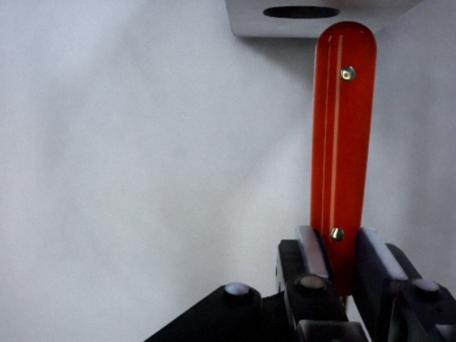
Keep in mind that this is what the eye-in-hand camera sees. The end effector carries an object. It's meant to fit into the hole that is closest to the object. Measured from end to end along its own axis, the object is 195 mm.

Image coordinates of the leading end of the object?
(347, 21)
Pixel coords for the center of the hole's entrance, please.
(301, 12)
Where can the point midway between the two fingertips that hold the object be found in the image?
(330, 253)
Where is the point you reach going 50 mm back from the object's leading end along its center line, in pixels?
(337, 178)
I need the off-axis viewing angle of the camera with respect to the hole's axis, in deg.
78.4 deg
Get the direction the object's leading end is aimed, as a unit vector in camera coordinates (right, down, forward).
[0.04, -0.99, -0.12]
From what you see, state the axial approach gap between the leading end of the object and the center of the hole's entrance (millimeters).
3.4 mm
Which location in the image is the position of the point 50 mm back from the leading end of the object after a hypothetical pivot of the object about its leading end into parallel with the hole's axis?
(339, 178)
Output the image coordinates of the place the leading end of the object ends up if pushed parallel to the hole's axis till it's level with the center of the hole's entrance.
(348, 10)
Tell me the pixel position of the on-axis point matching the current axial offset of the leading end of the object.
(300, 23)
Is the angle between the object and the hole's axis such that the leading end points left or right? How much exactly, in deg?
right, 0.8 deg
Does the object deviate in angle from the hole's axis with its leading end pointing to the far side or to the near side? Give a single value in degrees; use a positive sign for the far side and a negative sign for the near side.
-0.1
